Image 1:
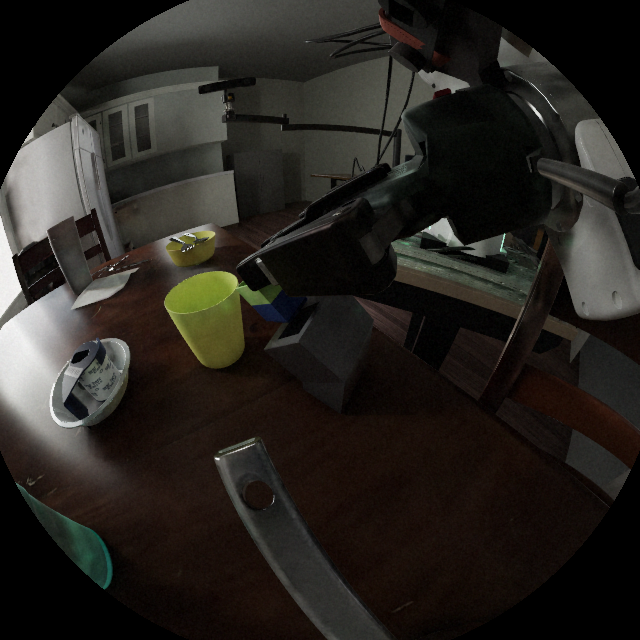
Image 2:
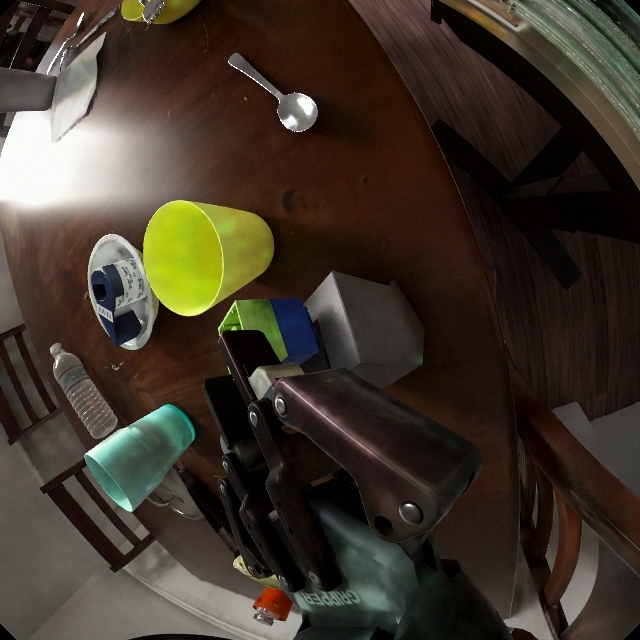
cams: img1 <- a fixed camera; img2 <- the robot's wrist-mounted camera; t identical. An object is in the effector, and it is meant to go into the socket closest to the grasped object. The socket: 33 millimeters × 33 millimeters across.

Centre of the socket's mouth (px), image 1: [298, 321]
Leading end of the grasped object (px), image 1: [290, 310]
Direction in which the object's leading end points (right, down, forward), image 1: [0.55, 0.66, 0.51]
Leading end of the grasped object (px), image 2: [302, 335]
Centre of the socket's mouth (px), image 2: [309, 356]
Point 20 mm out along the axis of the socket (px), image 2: [279, 354]
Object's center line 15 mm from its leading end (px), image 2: [279, 337]
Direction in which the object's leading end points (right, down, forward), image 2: [0.78, -0.07, 0.62]
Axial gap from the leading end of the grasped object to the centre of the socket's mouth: 7.1 mm
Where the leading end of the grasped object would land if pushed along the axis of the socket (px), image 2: [312, 336]
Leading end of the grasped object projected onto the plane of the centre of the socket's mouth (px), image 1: [296, 316]

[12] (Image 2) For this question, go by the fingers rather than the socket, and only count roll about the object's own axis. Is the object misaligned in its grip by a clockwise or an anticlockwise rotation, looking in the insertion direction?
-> Clockwise

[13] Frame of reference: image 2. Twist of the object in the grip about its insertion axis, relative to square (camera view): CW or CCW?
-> CW

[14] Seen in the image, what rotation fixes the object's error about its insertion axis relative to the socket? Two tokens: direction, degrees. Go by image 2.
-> anticlockwise 5

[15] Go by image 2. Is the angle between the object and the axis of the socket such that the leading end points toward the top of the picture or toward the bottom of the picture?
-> Up

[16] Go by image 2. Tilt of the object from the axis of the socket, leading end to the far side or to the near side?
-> Far side

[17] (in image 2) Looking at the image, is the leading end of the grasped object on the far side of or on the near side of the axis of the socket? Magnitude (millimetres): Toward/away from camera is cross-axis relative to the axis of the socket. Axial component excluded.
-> 1.7 mm to the near side

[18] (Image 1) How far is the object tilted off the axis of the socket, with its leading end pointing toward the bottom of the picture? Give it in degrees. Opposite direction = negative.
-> 4

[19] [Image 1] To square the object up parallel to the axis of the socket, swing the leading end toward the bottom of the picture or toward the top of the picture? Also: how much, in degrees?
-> 4 degrees up
